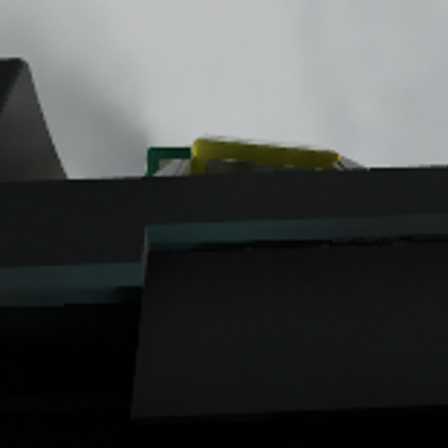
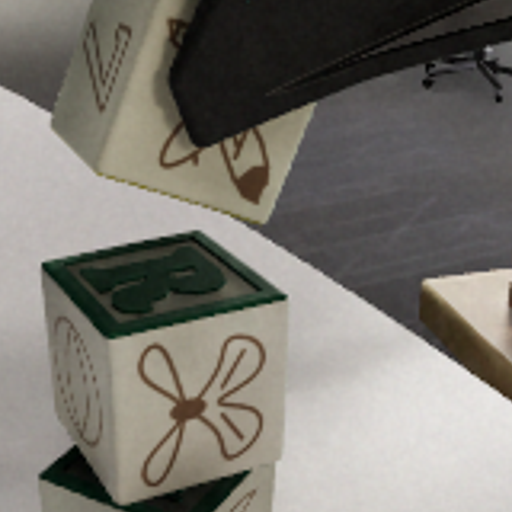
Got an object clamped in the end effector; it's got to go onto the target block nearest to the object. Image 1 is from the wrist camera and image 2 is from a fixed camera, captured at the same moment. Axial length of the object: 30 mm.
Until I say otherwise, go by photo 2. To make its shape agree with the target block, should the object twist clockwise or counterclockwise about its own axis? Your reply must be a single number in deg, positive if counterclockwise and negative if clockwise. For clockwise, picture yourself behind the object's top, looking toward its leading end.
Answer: 6

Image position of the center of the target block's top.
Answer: [159, 275]

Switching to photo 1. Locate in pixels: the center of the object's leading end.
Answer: [257, 211]

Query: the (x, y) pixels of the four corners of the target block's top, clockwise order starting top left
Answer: [146, 144], [262, 143], [268, 276], [136, 279]

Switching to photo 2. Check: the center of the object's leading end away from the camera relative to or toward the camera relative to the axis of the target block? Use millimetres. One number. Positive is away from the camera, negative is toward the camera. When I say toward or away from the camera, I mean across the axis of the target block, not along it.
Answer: 13.6

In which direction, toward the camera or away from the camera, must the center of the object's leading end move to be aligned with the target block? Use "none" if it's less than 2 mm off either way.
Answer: Toward

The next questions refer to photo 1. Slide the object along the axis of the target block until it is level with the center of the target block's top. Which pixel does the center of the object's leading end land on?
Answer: [255, 228]

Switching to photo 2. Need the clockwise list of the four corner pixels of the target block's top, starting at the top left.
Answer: [36, 259], [202, 226], [294, 295], [106, 338]

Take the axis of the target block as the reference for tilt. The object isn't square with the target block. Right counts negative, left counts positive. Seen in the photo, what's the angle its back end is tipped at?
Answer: -23°

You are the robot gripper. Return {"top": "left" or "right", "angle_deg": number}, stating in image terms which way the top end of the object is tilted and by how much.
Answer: {"top": "right", "angle_deg": 23}

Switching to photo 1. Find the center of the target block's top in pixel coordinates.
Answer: [203, 206]

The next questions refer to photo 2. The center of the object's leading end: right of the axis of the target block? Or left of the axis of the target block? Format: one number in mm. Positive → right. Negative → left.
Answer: -0.4

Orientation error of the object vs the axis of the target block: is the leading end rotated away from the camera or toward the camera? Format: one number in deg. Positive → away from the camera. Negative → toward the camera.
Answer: -9

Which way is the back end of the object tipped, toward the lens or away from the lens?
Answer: Away from the lens

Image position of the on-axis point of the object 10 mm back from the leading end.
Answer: [173, 117]

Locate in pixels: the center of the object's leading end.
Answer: [152, 174]

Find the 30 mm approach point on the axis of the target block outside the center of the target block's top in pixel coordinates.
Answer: [150, 86]

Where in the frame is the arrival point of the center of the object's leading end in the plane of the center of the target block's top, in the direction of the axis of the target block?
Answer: [155, 241]
